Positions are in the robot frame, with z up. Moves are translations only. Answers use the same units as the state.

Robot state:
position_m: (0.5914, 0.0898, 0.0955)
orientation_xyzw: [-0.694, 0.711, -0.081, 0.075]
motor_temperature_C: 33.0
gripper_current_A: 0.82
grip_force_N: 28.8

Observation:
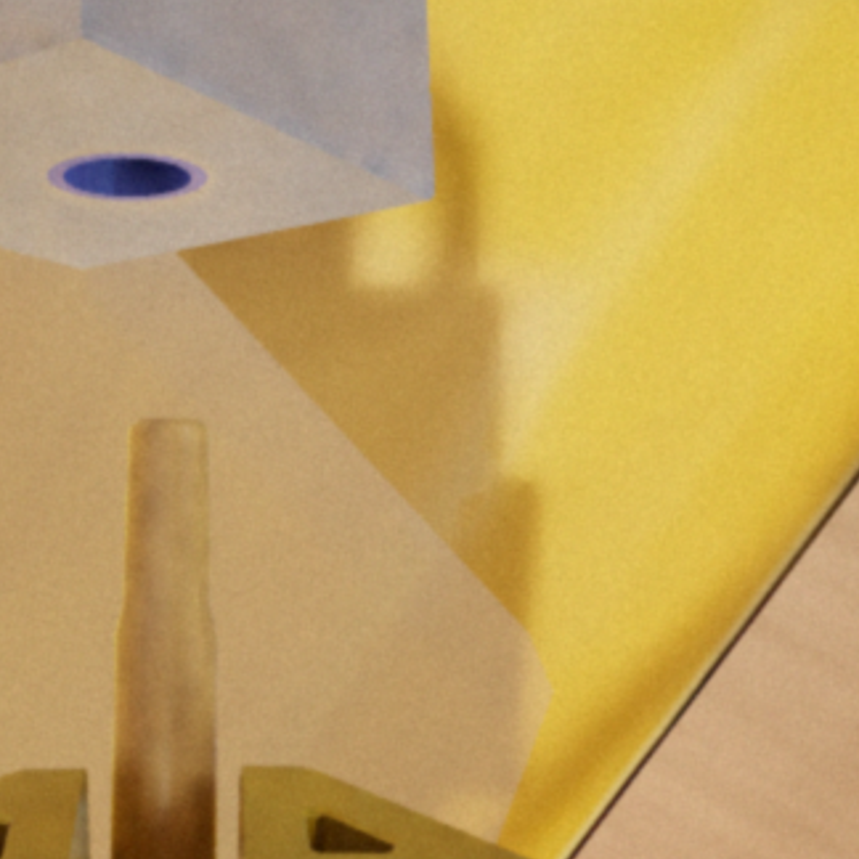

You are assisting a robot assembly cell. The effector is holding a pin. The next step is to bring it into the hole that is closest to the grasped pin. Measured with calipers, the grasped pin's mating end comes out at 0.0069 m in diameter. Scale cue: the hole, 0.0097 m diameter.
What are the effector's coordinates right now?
(0.5914, 0.0898, 0.0955)
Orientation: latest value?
[-0.694, 0.711, -0.081, 0.075]
